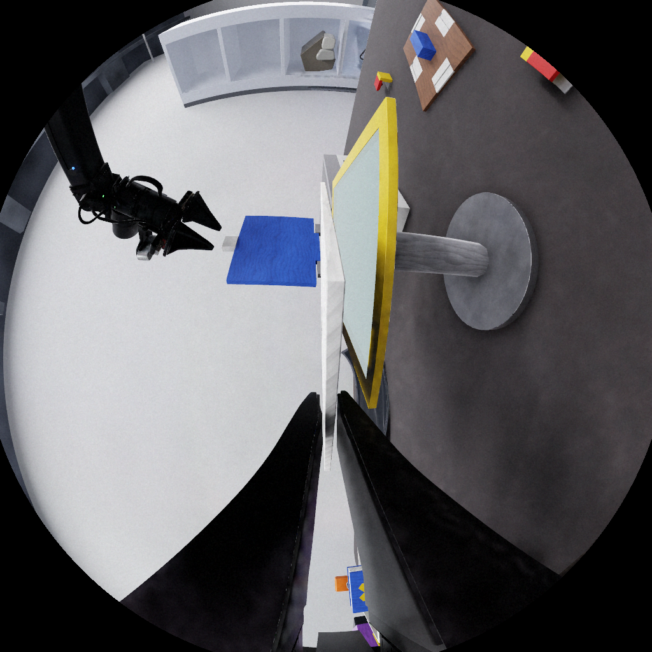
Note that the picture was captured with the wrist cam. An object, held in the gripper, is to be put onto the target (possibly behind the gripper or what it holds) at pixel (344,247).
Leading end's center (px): (327, 301)
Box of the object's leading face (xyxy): [324, 182, 345, 471]
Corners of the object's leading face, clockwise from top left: (325, 182), (345, 280), (330, 471), (324, 305)
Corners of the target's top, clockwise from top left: (386, 94), (368, 410), (330, 300), (332, 181)
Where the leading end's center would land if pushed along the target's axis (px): (348, 301)
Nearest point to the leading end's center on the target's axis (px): (325, 246)
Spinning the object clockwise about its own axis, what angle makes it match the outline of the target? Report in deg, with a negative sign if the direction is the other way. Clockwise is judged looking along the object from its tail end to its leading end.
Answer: -18
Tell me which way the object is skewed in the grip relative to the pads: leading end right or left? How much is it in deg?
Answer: Can't tell exactly from this view: probably between 64° right and 105° right. A closer look or another angle would help.
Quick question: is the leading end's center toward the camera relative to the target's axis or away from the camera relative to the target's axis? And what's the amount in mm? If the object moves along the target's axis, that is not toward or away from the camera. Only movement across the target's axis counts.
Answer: Hard to tell from this view: probably between 17.0 mm toward and 4.0 mm toward. I'd look again from closer, or from another side.
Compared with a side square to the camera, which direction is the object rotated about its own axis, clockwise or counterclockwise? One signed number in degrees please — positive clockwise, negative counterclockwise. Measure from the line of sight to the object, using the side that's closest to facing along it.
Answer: 35
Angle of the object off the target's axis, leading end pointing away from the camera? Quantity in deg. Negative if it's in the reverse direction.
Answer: -3
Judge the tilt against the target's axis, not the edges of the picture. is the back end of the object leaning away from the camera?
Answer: yes
